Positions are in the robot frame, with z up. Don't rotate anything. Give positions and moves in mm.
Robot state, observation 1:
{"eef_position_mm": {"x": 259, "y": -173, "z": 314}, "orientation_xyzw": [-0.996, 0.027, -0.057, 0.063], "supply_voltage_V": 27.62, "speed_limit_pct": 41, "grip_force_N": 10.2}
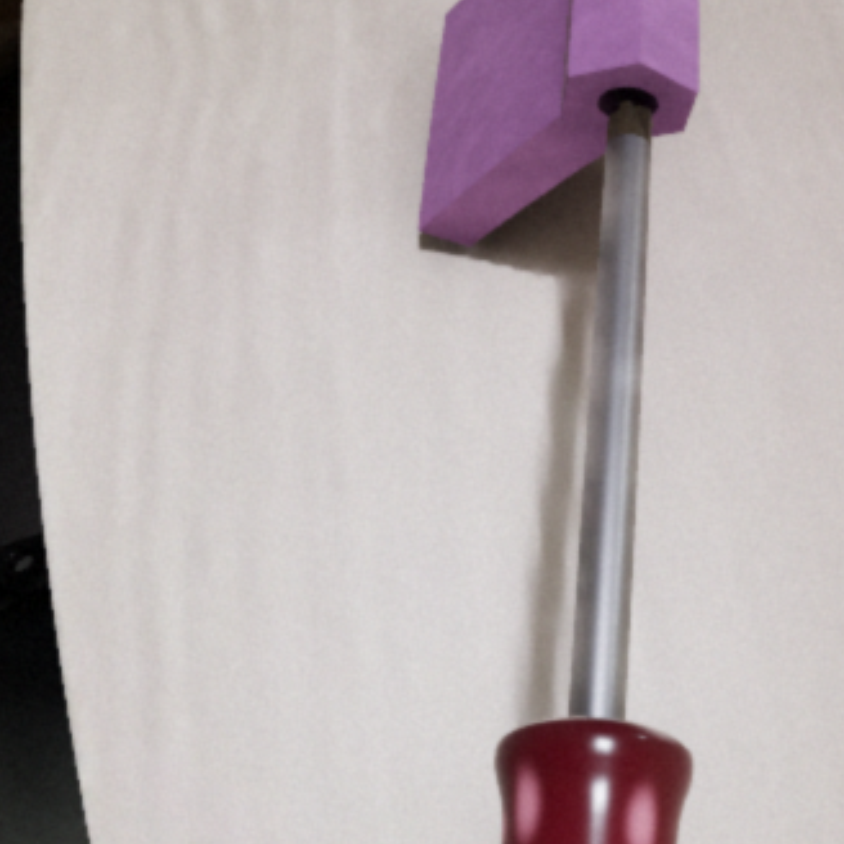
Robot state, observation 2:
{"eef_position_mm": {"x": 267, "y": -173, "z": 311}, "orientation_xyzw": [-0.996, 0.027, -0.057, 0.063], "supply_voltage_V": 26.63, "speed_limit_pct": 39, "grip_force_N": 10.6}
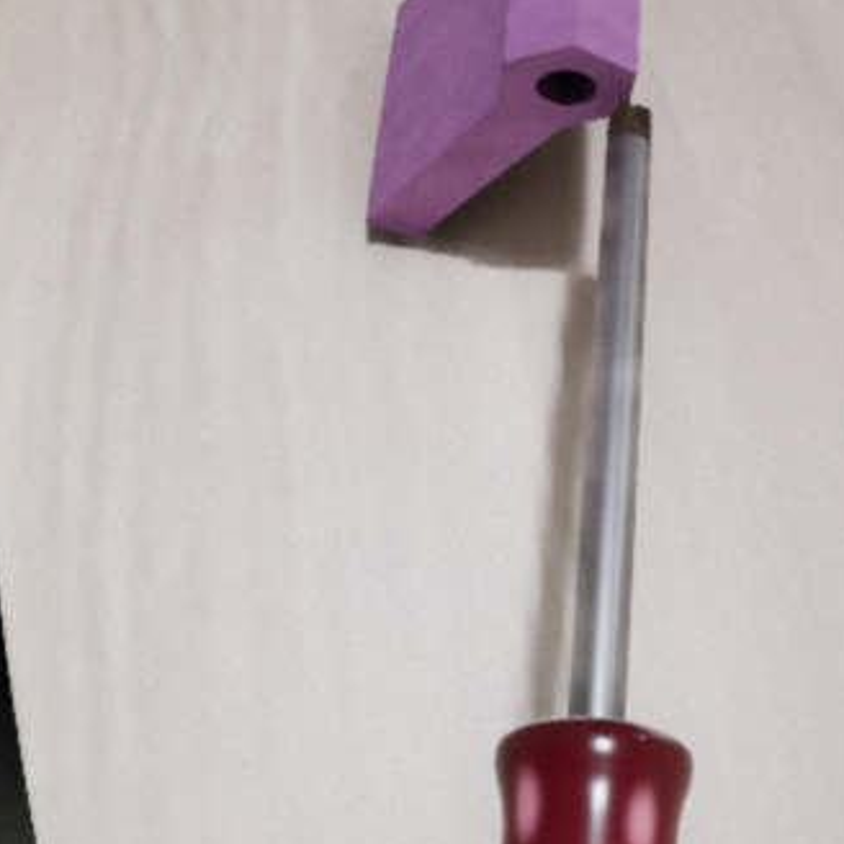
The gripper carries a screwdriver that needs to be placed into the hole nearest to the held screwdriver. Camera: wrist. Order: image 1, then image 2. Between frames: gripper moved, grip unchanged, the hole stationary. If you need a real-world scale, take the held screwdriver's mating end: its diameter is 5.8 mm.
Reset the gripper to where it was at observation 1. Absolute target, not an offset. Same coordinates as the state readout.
{"x": 259, "y": -173, "z": 314}
